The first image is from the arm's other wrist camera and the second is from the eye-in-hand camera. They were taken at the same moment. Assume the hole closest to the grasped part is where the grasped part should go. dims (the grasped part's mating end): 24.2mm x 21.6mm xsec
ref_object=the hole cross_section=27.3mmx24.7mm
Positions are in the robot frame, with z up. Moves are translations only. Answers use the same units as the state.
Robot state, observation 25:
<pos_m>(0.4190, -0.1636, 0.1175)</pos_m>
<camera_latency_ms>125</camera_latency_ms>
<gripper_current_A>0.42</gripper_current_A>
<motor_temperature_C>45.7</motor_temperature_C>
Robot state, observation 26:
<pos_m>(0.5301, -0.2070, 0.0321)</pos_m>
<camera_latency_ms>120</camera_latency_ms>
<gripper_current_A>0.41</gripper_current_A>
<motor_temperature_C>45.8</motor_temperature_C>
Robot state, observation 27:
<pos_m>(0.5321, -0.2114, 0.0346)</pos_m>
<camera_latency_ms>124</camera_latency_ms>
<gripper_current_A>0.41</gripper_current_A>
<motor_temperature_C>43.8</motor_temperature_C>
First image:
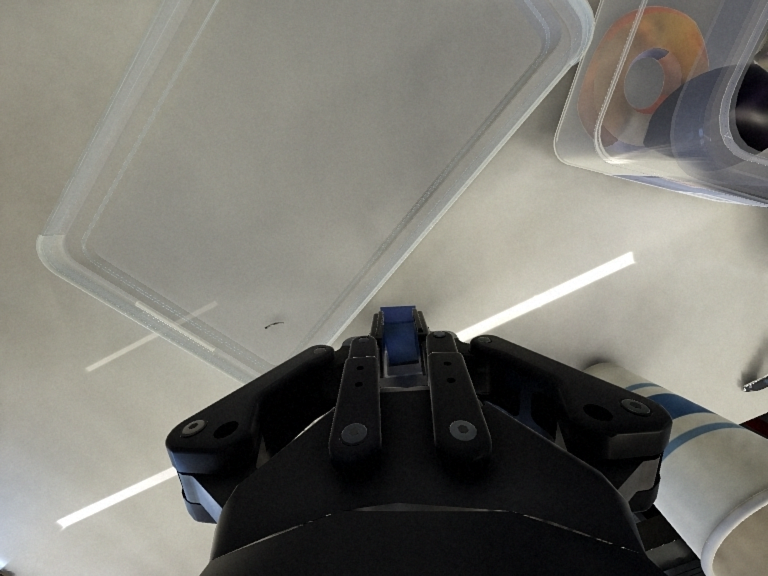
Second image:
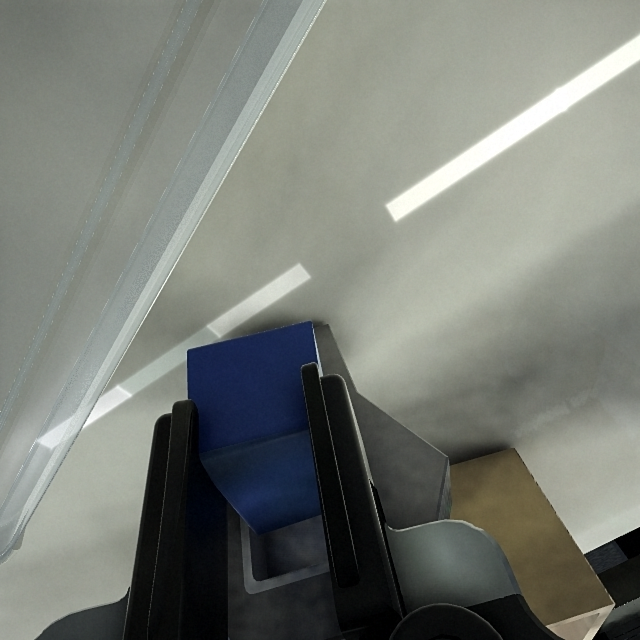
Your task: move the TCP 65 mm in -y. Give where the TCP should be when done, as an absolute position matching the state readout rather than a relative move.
(0.5321, -0.2764, 0.0346)
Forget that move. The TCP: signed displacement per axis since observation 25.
(0.1131, -0.0478, -0.0829)
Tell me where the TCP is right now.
(0.5321, -0.2114, 0.0346)
